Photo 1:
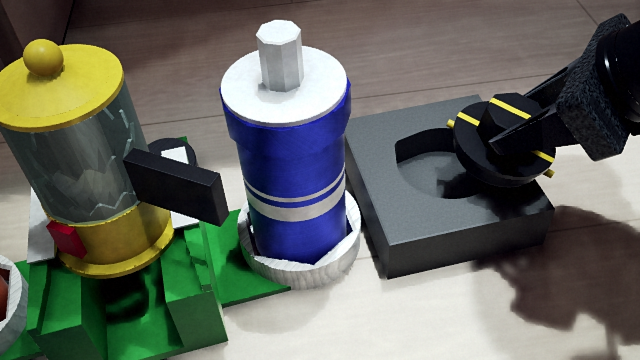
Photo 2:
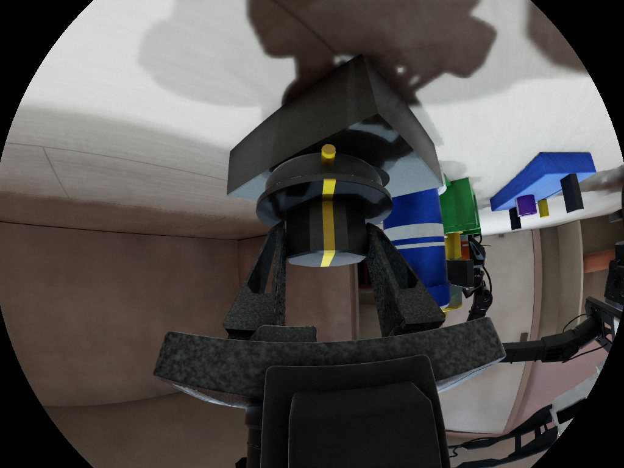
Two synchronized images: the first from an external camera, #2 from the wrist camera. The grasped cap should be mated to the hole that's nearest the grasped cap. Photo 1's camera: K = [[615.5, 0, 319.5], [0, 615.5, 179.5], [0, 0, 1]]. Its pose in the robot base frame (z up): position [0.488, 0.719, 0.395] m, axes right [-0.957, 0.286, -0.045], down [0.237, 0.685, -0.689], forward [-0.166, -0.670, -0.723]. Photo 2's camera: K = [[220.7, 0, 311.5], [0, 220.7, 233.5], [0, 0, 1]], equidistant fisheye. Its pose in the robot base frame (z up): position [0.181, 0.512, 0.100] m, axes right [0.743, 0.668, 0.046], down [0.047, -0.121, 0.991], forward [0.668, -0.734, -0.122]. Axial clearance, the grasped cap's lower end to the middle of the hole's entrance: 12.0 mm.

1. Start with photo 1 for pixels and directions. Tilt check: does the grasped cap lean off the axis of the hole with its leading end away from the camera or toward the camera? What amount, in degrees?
1° away

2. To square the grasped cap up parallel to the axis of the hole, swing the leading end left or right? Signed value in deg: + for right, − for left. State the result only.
10

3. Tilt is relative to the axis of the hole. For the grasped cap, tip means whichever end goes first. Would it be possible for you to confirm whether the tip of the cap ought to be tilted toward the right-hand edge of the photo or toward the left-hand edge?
It ought to be tilted toward the right-hand edge.

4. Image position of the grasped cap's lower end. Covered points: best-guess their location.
(496, 154)

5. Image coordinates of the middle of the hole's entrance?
(447, 161)

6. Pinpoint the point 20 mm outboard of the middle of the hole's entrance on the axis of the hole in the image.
(449, 143)

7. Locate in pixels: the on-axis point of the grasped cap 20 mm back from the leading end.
(505, 136)

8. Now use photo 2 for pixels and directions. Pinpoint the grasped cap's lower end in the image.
(323, 185)

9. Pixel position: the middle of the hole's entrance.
(337, 185)

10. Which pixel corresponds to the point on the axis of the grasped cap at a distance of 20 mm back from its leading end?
(324, 216)

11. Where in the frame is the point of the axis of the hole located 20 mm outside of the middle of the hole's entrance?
(339, 210)

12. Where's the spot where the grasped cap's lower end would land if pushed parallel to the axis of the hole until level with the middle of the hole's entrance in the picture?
(322, 167)

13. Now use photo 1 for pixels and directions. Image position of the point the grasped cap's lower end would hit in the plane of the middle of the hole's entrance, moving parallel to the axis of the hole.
(493, 165)
